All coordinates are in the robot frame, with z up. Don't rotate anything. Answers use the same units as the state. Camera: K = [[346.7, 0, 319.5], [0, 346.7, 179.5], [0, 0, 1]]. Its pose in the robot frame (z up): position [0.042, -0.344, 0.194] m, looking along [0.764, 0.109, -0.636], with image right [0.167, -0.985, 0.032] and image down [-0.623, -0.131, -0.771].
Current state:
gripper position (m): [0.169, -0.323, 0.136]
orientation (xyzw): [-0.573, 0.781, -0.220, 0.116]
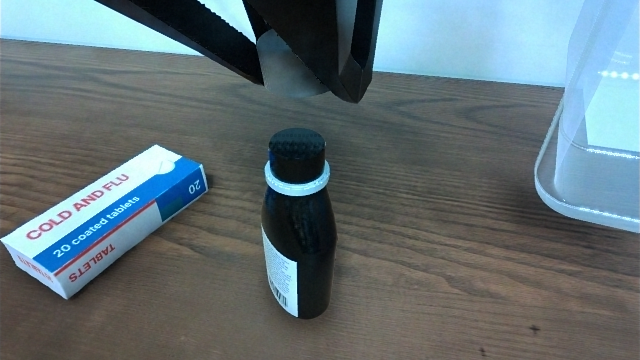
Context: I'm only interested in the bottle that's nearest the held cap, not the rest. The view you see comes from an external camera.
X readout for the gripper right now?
0.169 m
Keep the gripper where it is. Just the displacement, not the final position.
[0.000, 0.000, 0.000]
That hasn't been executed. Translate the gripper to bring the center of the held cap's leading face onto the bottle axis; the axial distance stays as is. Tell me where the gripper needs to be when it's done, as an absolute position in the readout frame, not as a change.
[0.173, -0.319, 0.136]
